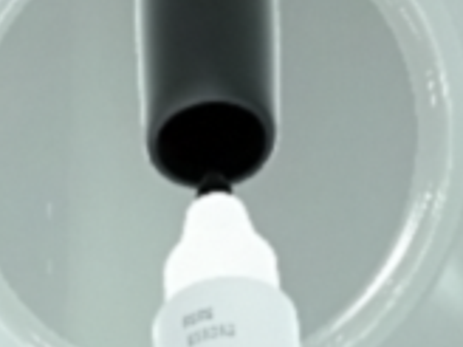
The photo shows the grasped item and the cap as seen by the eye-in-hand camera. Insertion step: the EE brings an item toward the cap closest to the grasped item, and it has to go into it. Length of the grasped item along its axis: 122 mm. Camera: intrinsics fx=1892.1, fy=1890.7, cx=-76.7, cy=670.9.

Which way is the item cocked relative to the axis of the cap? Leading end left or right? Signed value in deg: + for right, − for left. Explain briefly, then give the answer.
Leading end at (212, 174)
20 mm back along its center line: (222, 299)
If it were straight, that would be at (217, 304)
The difference has a component of 5.5 px right
At about 9.07 px/mm, that's 5.5 / 9.07 = 0.6 mm
Its back end leans asin(0.6 / 20) = 2° that way, so its leading end points left
Final answer: -2

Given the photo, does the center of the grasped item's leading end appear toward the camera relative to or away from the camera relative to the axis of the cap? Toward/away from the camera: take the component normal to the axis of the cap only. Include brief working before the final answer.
Leading end at (212, 174), cap at (211, 143)
Gap along the axis ≈ 9.4 mm
Pushed straight in, it lands at (210, 117)
Its miss has a component of 25.8 px toward the camera
Scale that way ≈ 6.21 px/mm
Offset = 25.8 / 6.21 = 4.2 mm
Final answer: Toward

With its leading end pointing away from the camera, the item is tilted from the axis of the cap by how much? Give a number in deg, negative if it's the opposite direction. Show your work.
If it were straight, the item would be seen about 45° from end-on
It's seen about 43° from end-on
Its back end leans 45 - 43 = 2° toward the camera, so its leading end points away from the camera
Final answer: 2
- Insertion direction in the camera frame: [0.05, -0.86, 0.51]
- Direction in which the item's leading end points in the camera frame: [0.03, -0.84, 0.55]
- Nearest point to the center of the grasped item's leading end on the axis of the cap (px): (213, 200)
